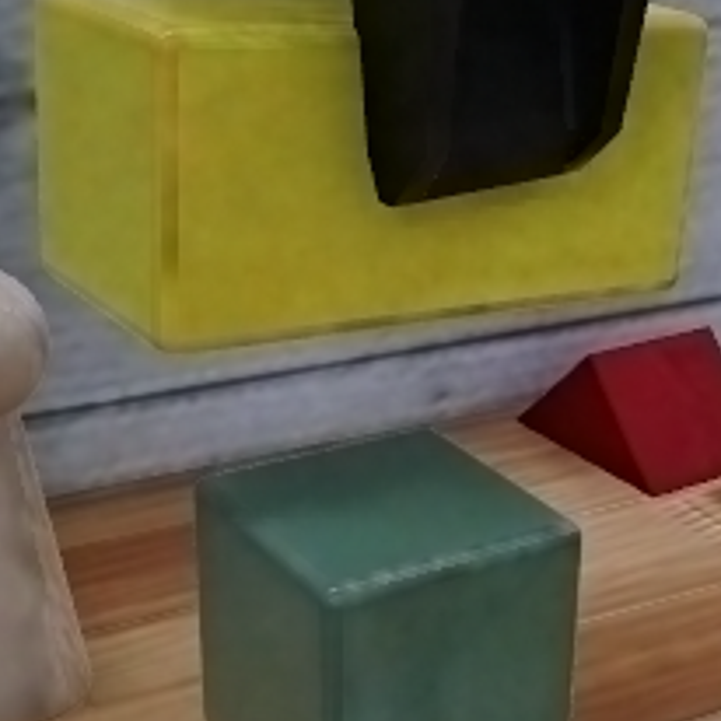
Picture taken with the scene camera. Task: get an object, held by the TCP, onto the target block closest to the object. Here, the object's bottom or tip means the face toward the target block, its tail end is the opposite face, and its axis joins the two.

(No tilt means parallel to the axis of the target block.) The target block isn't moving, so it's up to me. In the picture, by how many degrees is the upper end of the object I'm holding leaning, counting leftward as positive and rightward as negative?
-2°
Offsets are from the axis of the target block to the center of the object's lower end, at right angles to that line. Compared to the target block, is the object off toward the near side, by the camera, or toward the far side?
Toward the far side, 19.9 mm.
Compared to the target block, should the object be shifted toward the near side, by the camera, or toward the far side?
Toward the near side, 19.9 mm.
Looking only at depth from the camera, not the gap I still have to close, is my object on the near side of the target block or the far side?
It's on the far side.
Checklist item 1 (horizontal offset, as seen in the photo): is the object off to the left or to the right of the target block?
Left
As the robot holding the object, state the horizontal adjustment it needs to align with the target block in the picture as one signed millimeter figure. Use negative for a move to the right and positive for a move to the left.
-1.4 mm
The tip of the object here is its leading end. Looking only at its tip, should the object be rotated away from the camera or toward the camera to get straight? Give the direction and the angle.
Away from the camera, 2°
